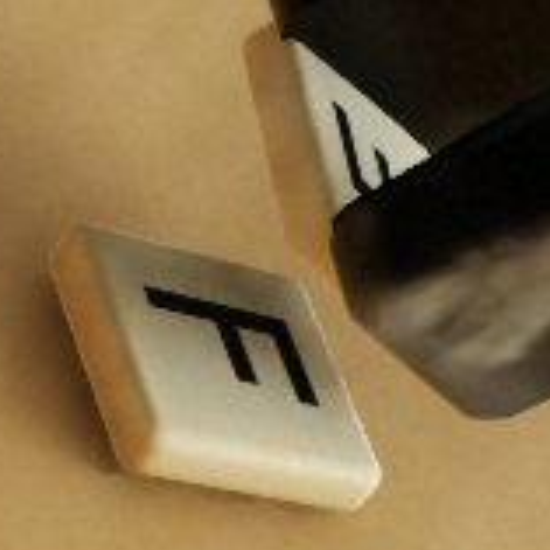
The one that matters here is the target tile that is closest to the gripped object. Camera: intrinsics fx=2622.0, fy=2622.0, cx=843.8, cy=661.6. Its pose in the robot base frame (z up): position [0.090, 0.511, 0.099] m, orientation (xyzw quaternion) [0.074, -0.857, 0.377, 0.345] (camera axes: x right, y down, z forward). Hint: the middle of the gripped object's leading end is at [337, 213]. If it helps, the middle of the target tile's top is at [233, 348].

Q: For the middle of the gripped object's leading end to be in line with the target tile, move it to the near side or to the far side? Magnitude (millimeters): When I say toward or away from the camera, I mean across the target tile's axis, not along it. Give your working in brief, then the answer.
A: Lower end at [337, 213], target tile at [233, 348]
Gap along the axis ≈ 7.1 mm
Pushed straight on, it lands at [279, 283]
Its miss has a component of 79.2 px to the far side
Scale that way ≈ 7.95 px/mm
Offset = 79.2 / 7.95 = 10.0 mm
=> near side, 10.0 mm
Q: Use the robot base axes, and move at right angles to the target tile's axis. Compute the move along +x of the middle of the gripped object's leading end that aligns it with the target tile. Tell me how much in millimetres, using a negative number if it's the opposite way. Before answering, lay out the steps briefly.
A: Move right ≈ 0.4 mm, along [-0.93, 0.36, 0.00]
Move to the far side ≈ -10.0 mm, along [-0.36, -0.93, 0.00]
x: 0.4 × -0.93 + -10.0 × -0.36 = 3.2 mm
=> 3.2
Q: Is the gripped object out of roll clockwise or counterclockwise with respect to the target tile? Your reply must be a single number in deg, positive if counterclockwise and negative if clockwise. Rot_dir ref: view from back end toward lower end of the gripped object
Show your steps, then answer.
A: Across its lower end, its midline runs from [312, 109] to [362, 322]
Matched to the target tile, that would run from [306, 104] to [369, 327]
So it's rolled about 5° clockwise
=> -5
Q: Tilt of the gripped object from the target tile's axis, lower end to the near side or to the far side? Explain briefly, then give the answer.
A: If it were straight, the gripped object would be seen about 61° from end-on
It's seen about 71° from end-on
Its back end leans 71 - 61 = 10° to the far side, so its lower end points to the near side
=> near side
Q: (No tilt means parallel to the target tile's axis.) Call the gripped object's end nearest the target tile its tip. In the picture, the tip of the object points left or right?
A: left
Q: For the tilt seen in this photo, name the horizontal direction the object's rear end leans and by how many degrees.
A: Right, 20°
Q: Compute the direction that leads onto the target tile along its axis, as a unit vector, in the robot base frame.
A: [0.00, 0.00, -1.00]
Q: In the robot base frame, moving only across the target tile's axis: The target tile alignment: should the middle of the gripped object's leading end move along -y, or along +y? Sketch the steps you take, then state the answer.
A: Move right ≈ 0.4 mm, along [-0.93, 0.36, 0.00]
Move to the far side ≈ -10.0 mm, along [-0.36, -0.93, 0.00]
y: 0.4 × 0.36 + -10.0 × -0.93 = 9.4 mm
=> +y
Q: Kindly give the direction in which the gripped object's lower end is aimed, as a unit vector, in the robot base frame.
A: [0.37, 0.01, -0.93]
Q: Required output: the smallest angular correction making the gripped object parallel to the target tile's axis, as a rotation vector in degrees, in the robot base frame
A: [-1, 22, 0]
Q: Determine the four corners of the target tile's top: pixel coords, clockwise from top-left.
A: [67, 209], [306, 273], [394, 483], [149, 434]
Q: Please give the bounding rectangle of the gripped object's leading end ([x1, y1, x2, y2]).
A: [230, 32, 439, 386]
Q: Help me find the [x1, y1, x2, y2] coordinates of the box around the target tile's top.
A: [67, 209, 394, 483]
